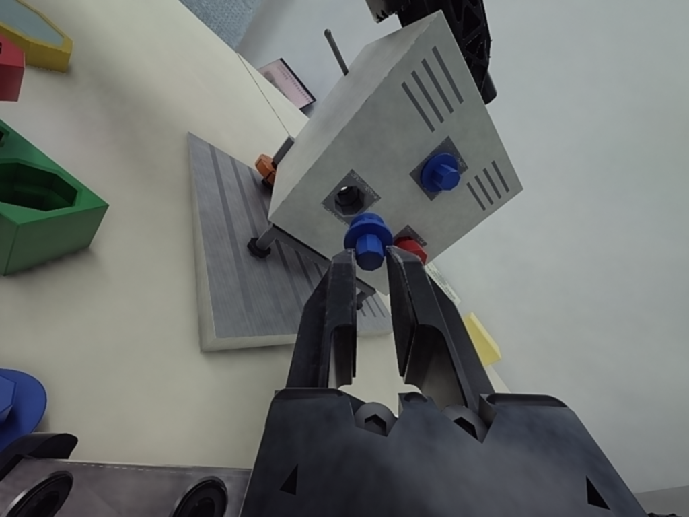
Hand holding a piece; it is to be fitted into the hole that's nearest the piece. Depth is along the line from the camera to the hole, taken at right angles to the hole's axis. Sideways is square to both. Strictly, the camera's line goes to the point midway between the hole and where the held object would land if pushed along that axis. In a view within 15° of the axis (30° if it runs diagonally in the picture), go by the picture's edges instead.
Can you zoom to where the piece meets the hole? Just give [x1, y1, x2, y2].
[300, 160, 420, 280]
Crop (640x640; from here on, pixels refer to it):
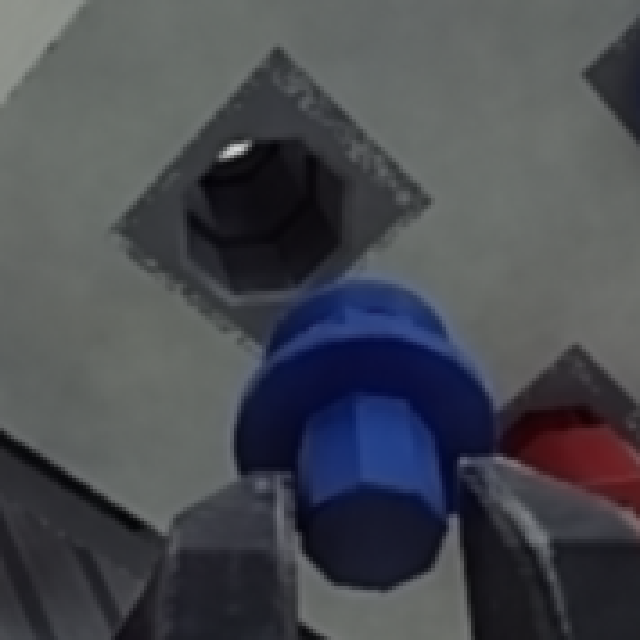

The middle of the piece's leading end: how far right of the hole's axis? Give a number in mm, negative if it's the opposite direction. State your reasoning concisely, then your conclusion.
Leading end at (355, 352), hole at (267, 222)
Gap along the axis ≈ 32.0 mm
Pushed straight in, it lands at (287, 217)
Its miss has a component of 20.5 px right
Scale that way ≈ 8.64 px/mm
Offset = 20.5 / 8.64 = 2.4 mm
Answer: +2.4

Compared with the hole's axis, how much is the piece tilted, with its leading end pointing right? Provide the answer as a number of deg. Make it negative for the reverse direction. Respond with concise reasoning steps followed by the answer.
Leading end at (355, 352)
20 mm back along its center line: (368, 479)
If it were straight, that would be at (414, 470)
The difference has a component of 45.9 px left
At about 11.99 px/mm, that's 45.9 / 11.99 = 3.8 mm
Its back end leans asin(3.8 / 20) = 11° that way, so its leading end points right
Answer: +11
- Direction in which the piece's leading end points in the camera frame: [0.02, -0.64, 0.77]
